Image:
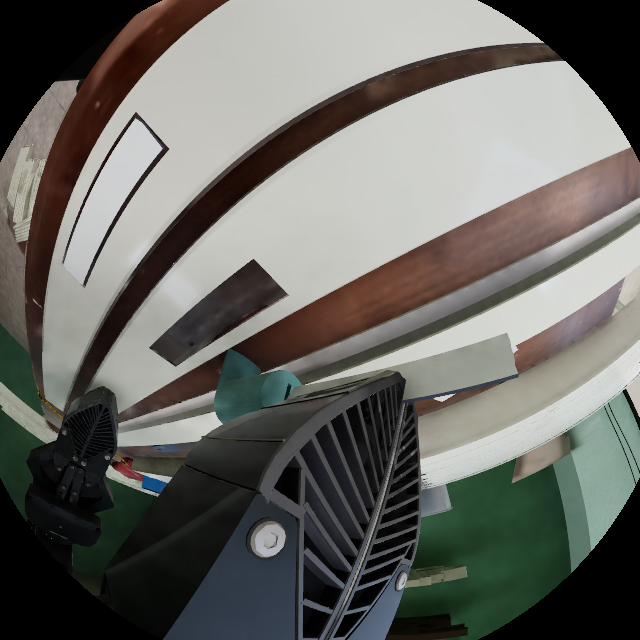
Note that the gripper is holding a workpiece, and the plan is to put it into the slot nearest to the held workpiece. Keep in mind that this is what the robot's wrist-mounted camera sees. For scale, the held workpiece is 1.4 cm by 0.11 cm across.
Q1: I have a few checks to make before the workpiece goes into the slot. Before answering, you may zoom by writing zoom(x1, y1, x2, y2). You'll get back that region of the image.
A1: zoom(230, 360, 330, 460)
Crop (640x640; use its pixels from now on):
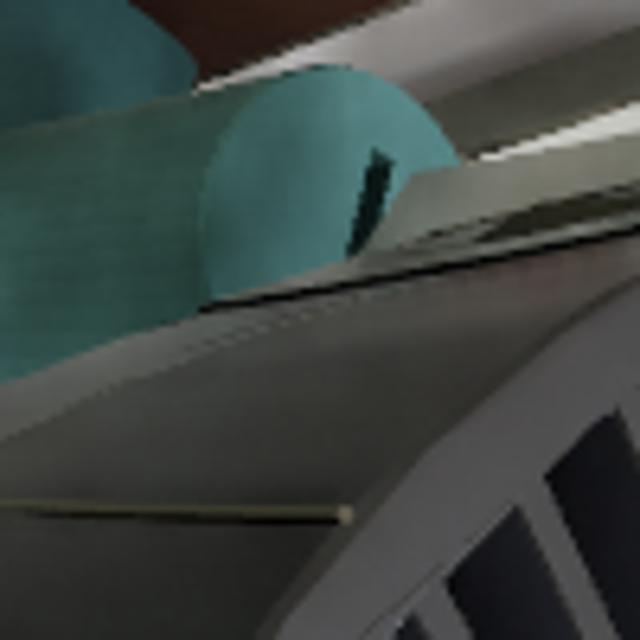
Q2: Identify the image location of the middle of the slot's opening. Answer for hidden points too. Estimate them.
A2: (358, 259)
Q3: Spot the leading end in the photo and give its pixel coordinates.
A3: (360, 261)
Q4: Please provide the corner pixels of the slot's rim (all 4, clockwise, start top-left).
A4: (372, 146), (394, 161), (345, 375), (320, 363)
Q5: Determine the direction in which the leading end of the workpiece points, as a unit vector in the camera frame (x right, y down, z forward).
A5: [-0.72, 0.31, 0.63]
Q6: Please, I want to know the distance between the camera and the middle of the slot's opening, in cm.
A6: 10.1 cm
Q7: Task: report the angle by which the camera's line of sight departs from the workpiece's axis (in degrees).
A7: 39
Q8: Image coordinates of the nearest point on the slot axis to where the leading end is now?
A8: (416, 252)
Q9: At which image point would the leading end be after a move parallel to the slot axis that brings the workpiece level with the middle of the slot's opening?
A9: (301, 267)
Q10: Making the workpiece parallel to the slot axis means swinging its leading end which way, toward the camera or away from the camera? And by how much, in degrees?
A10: 7° toward
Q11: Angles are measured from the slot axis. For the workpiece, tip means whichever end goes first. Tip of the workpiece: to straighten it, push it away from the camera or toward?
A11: Toward
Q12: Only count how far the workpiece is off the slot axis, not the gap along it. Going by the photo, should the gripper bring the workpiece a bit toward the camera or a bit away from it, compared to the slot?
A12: A bit away from the camera, 5.0 mm.
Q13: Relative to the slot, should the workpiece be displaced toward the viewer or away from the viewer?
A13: Away from the viewer
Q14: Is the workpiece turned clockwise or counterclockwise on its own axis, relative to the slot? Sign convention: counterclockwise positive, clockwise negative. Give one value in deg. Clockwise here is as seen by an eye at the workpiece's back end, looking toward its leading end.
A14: -21
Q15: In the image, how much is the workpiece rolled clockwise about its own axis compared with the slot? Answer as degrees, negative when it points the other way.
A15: 21
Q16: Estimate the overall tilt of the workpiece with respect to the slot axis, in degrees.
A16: 7
